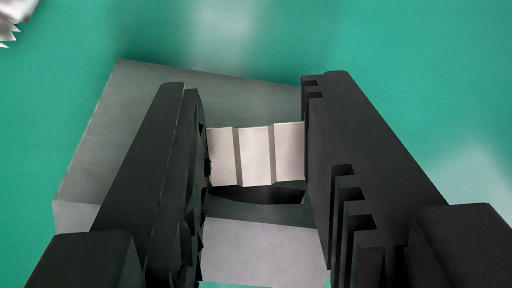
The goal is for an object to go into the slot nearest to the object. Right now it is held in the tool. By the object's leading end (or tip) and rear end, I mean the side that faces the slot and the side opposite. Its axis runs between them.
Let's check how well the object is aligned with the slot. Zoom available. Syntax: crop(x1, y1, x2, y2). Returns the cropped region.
crop(130, 78, 340, 288)
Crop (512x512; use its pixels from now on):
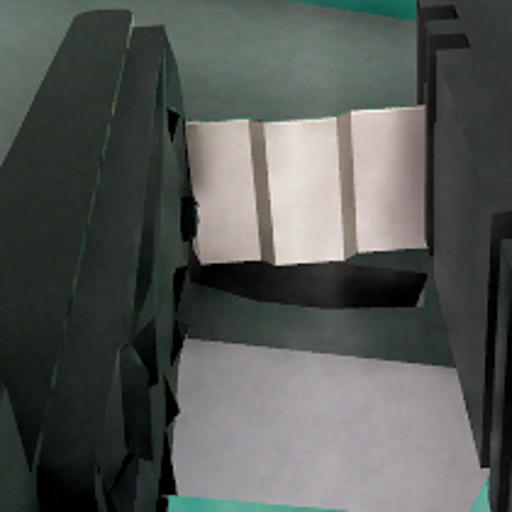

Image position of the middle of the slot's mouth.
[301, 281]

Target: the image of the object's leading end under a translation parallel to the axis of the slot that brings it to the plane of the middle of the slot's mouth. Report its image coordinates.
[310, 286]

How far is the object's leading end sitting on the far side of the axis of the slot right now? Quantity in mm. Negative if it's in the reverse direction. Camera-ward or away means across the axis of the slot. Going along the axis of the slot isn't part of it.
-0.2

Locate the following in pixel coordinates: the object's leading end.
[320, 251]

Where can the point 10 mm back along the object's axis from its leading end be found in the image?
[311, 114]

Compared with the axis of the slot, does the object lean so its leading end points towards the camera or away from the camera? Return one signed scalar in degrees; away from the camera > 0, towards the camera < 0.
-13

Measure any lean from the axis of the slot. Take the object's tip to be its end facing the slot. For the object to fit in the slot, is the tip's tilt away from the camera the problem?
No

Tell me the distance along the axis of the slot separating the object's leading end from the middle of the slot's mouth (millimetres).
3.5 mm

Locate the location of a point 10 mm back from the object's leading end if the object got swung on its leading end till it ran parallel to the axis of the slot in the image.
[352, 137]

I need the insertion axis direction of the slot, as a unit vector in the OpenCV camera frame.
[-0.19, 0.76, 0.62]

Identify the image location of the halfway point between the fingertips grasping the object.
[309, 109]

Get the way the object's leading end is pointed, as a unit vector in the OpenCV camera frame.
[0.06, 0.91, 0.40]
